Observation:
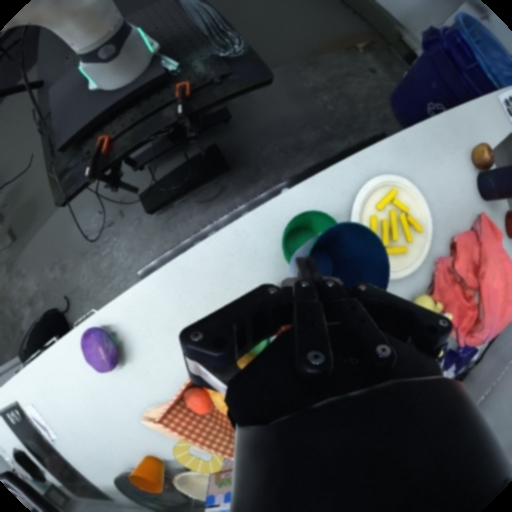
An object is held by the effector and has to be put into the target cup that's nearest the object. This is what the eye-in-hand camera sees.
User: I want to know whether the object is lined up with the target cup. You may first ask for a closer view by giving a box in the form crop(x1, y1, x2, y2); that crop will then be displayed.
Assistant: crop(200, 140, 410, 350)
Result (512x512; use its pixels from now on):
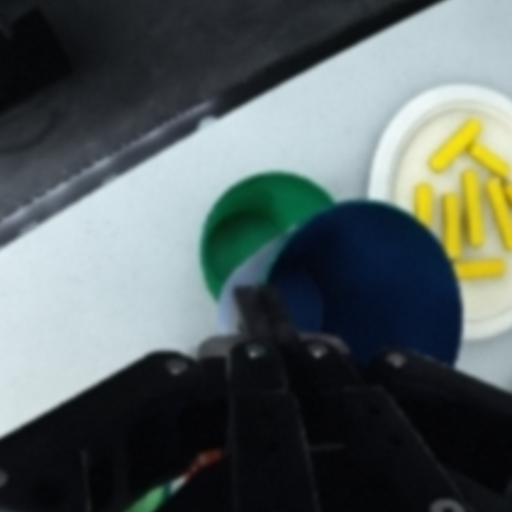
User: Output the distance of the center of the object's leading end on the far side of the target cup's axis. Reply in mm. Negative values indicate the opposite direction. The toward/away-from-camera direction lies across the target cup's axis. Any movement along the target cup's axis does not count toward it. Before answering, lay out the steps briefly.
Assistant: Leading end at [272, 312], target cup at [279, 252]
Gap along the axis ≈ 23.2 mm
Pushed straight in, it lands at [259, 307]
Its miss has a component of 7.6 px closer to the camera
Scale that way ≈ 1.98 px/mm
Offset = 7.6 / 1.98 = 3.8 mm
Final answer: -3.8
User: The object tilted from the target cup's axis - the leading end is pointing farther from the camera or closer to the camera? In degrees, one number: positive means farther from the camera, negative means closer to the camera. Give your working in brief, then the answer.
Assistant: If it were straight, the object would be seen about 17° from end-on
It's seen about 22° from end-on
Its tail end leans 22 - 17 = 5° farther from the camera, so its leading end points closer to the camera
Final answer: -5
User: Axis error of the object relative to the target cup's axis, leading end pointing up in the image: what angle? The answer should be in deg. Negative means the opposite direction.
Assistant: -5
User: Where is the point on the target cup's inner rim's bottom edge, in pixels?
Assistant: [262, 329]
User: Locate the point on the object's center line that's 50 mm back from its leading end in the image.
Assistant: [323, 319]
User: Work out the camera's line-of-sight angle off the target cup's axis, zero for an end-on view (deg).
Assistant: 16°
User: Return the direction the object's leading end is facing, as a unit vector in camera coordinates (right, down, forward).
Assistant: [-0.15, 0.00, 0.99]
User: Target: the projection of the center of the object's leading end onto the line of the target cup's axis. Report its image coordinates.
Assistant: [293, 252]
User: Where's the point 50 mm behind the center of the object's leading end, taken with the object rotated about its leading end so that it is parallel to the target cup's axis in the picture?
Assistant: [308, 328]
